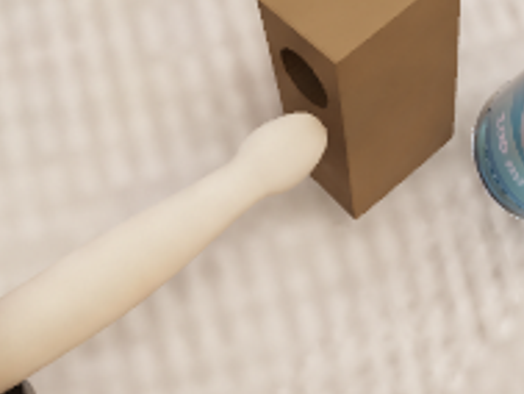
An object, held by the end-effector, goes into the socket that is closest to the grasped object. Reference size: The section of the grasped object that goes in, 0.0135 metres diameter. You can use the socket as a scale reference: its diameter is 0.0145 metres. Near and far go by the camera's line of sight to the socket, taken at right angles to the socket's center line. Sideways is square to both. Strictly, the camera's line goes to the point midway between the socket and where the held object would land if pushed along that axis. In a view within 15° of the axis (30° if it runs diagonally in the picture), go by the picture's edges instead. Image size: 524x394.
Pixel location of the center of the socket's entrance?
(304, 78)
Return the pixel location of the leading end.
(319, 124)
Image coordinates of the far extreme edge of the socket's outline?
(295, 86)
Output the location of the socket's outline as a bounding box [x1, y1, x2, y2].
[280, 48, 328, 108]
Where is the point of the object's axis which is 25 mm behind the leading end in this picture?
(218, 200)
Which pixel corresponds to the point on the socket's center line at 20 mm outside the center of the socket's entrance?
(223, 138)
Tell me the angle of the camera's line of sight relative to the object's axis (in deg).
72
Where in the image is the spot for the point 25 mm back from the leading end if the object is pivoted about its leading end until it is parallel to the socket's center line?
(218, 200)
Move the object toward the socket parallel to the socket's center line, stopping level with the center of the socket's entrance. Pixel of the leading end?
(329, 116)
